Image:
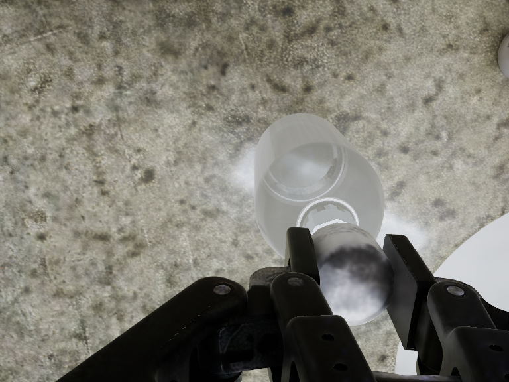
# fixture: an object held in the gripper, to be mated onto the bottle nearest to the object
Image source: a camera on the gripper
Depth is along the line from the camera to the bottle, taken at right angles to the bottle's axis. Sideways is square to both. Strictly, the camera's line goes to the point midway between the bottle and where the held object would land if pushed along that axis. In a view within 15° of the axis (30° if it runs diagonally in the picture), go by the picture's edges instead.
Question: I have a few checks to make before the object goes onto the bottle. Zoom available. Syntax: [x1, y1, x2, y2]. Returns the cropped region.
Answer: [260, 160, 420, 320]
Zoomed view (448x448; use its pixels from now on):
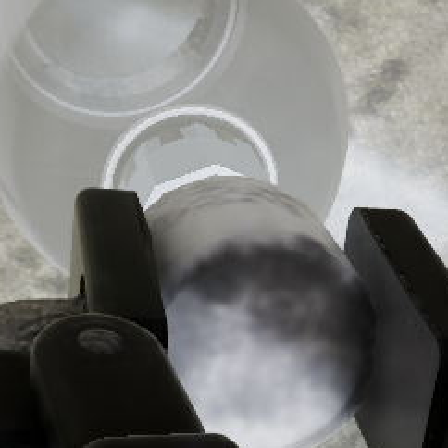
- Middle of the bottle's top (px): (210, 242)
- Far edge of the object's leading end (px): (264, 380)
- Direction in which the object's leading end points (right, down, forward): [0.01, -0.22, 0.97]
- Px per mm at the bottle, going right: 7.1
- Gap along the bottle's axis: 19.9 mm
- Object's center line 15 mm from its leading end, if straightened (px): (246, 336)
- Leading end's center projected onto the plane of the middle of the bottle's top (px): (203, 225)

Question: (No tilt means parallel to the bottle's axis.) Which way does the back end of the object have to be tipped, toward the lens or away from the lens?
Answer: Away from the lens

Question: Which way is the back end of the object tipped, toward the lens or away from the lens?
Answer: Toward the lens

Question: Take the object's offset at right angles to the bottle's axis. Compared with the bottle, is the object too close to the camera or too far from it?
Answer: Too close

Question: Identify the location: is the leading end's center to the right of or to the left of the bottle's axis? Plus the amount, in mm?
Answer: 0.1 mm left
